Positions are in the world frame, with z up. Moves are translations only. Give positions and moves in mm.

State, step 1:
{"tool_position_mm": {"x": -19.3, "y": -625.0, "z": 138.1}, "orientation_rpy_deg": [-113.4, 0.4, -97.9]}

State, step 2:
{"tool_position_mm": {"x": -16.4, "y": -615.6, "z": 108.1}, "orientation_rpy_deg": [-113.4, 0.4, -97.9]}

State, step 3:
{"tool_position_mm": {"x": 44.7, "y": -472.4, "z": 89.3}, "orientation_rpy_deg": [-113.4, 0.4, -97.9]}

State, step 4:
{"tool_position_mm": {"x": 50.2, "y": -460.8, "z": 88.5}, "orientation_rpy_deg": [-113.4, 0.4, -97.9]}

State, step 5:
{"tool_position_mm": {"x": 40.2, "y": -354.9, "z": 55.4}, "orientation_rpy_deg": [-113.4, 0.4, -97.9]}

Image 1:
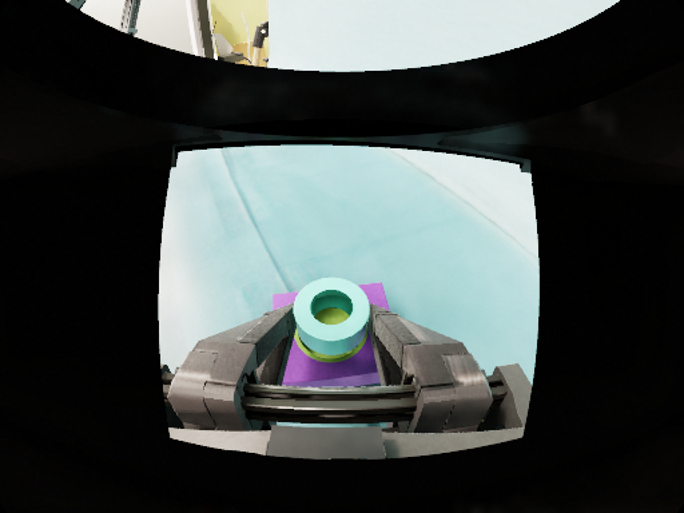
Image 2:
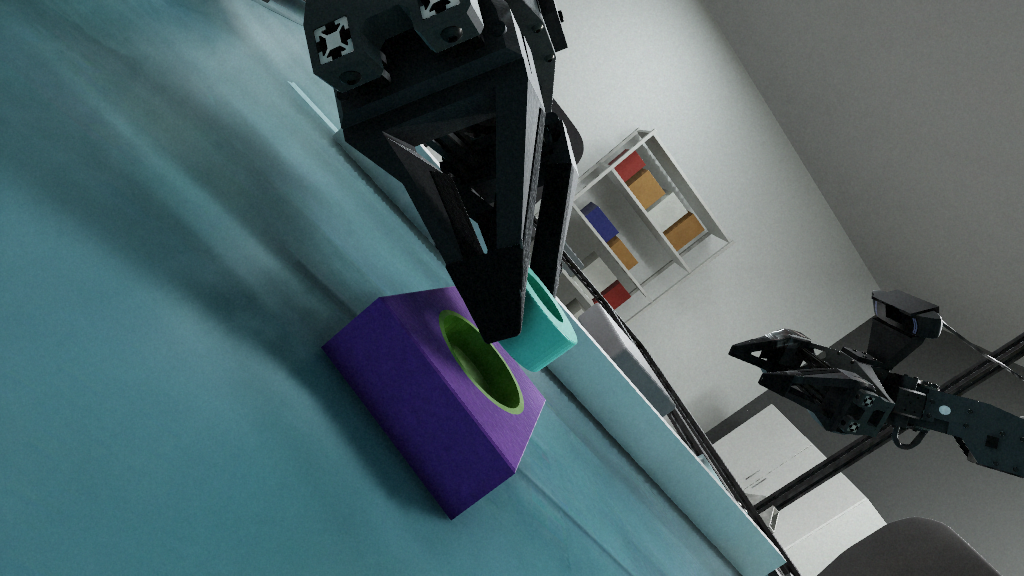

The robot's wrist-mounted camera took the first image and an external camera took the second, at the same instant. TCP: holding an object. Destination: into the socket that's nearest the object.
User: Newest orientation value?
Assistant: [-113.4, 0.4, -97.9]
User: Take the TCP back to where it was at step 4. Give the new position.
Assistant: {"x": 50.2, "y": -460.8, "z": 88.5}
